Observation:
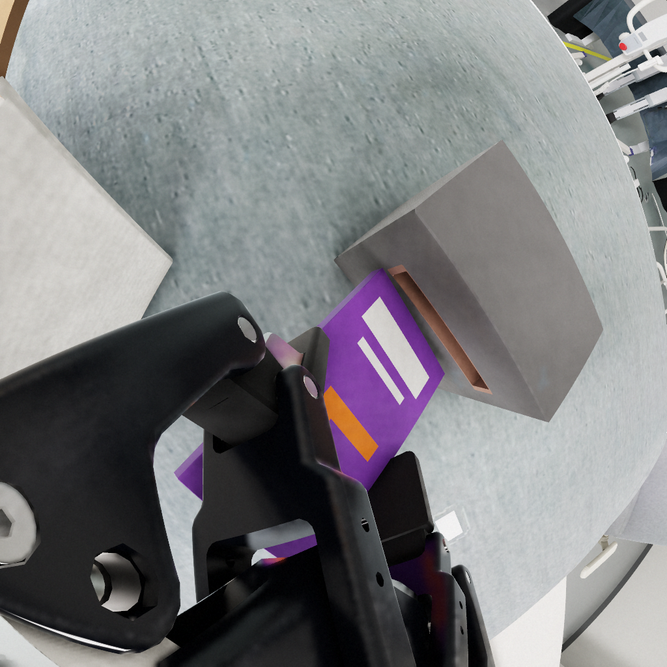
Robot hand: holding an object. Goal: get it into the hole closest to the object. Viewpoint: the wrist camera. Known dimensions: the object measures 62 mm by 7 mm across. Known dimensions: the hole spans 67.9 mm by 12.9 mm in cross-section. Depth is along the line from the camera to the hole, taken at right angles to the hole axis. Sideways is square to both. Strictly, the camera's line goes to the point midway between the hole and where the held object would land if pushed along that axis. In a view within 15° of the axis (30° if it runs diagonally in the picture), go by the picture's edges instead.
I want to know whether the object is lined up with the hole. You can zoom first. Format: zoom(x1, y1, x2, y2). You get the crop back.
zoom(310, 200, 570, 460)
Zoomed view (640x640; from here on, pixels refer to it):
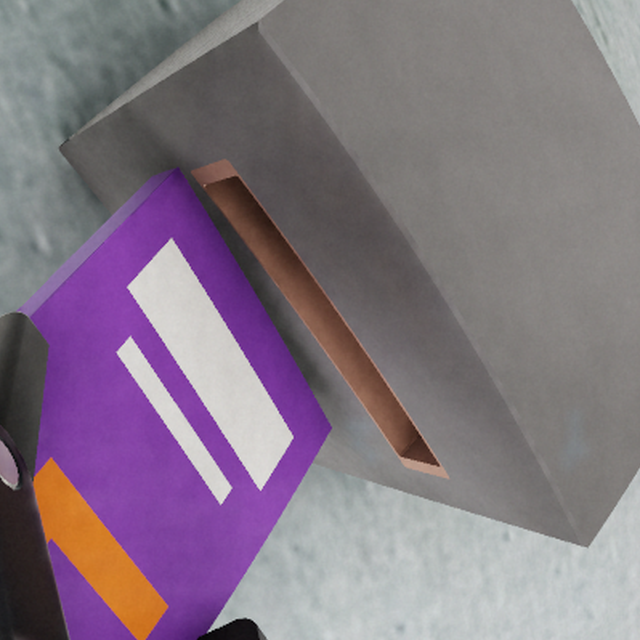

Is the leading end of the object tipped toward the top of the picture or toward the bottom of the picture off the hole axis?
up

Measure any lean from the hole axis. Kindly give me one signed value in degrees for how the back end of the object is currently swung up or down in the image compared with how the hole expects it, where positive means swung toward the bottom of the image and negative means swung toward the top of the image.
+7°

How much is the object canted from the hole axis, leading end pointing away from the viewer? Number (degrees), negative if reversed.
20

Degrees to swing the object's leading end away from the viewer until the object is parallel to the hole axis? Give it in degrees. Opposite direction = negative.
-20

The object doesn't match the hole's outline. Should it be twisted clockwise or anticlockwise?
anticlockwise

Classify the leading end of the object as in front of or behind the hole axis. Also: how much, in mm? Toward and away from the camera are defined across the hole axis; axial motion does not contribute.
9.4 mm behind

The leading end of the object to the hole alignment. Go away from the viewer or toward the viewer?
toward

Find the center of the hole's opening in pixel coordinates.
(330, 331)

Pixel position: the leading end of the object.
(249, 308)

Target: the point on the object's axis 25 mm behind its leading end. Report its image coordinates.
(184, 397)

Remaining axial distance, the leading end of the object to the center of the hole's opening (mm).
4.1 mm

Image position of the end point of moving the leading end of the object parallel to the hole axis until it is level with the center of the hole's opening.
(264, 294)
